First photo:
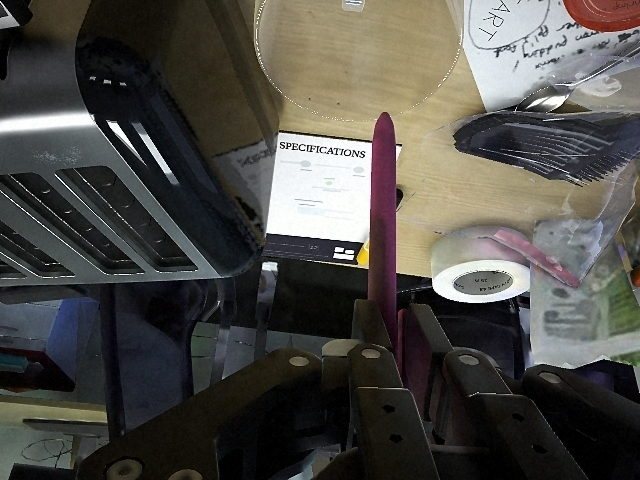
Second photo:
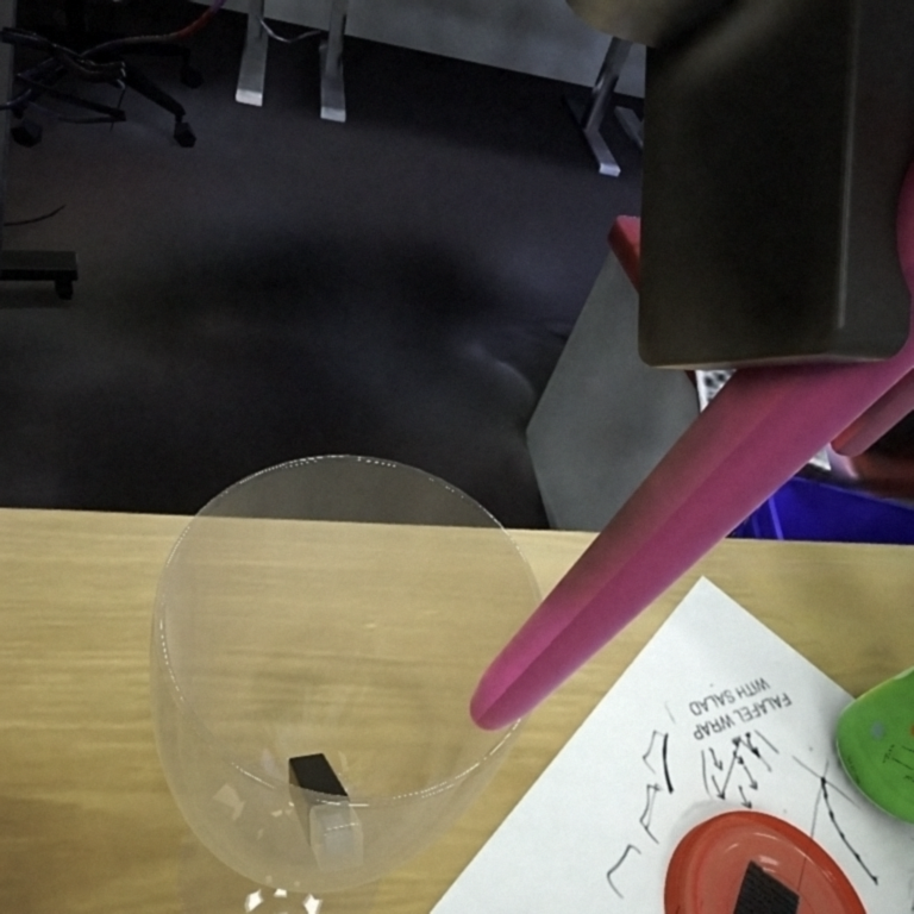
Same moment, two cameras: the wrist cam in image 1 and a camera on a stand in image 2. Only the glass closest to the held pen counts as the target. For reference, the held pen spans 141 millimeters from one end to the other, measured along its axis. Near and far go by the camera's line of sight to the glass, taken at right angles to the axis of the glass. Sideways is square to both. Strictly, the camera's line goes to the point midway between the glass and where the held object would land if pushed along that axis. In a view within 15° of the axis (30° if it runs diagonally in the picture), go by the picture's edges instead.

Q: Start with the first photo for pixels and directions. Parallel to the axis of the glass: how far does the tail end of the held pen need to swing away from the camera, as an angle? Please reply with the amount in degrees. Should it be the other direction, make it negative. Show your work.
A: If it were straight, the held pen would be seen about 45° from end-on
It's seen about 50° from end-on
Its tail end leans 50 - 45 = 5° farther from the camera, so its leading end points closer to the camera
Answer: -5
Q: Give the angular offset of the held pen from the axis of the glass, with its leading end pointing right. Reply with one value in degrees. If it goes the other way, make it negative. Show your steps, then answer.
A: Leading end at [385, 112]
50 mm back along its center line: [383, 216]
If it were straight, that would be at [386, 210]
The difference has a component of 2.1 px left
At about 2.66 px/mm, that's 2.1 / 2.66 = 0.8 mm
Its tail end leans asin(0.8 / 50) = 1° that way, so its leading end points right
Answer: 1
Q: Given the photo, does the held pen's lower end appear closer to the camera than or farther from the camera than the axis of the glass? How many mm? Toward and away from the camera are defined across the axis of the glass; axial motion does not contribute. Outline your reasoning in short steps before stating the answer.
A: The first photo: leading end at [385, 112], glass at [356, 49]
The second photo: leading end at [480, 721], glass at [364, 600]
Let g be the gap along the axis, d the offset away from the first photo's camera, and s the offset to the right in the first photo
s ≈ 11.4 mm
In the first photo it looks 25.1 mm out along the axis: 0.62 g + 0.78 d - 0.04 s = 25.1
In the second photo it looks -14.6 mm out along the axis: 0.53 g - 0.7 d + 0.47 s = -14.6
Solving: g = 2.7 mm, d = 30.6 mm
Answer: Farther, 30.6 mm
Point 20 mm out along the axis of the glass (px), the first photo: [355, 86]
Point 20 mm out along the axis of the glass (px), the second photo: [382, 542]
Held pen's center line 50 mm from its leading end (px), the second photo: [596, 601]
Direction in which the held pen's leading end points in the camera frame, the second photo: [-0.27, 0.59, 0.76]
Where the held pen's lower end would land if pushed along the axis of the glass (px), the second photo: [475, 727]
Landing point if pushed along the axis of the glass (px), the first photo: [384, 107]
